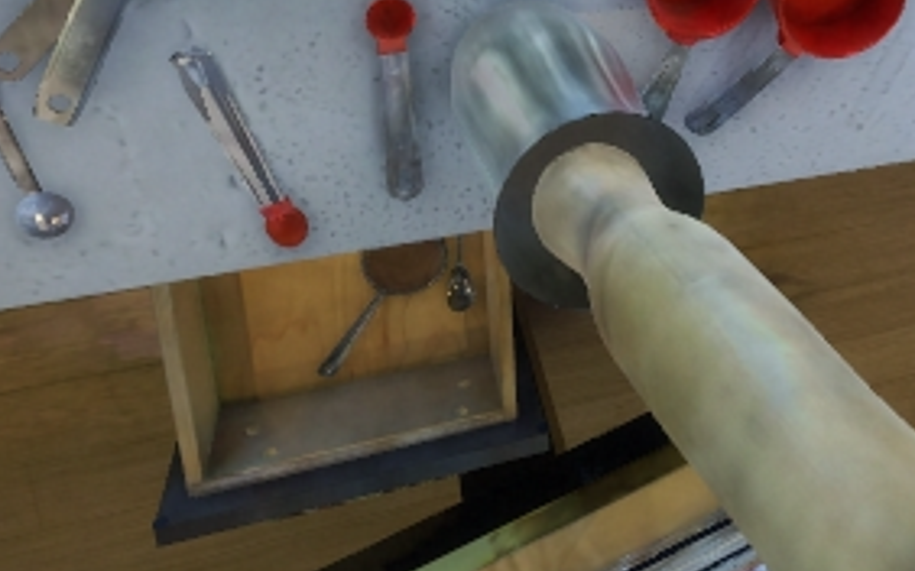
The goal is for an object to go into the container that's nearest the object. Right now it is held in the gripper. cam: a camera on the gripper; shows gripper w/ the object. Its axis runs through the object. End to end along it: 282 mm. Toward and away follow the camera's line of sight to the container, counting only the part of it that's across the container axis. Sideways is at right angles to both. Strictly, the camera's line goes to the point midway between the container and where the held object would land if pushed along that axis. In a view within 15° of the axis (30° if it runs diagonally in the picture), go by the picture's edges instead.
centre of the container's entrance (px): (602,212)
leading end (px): (591,202)
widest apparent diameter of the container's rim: 217 px
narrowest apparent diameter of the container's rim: 181 px
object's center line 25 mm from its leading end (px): (607,221)
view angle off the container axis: 33°
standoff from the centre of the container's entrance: 9 mm
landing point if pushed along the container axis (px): (585,190)
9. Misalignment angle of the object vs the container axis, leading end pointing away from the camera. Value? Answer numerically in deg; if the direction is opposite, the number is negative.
14
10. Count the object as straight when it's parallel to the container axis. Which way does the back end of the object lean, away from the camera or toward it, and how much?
Toward the camera, 14 degrees.
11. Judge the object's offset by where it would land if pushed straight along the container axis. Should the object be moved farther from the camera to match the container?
Yes
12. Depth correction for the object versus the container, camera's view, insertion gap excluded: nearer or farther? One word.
farther
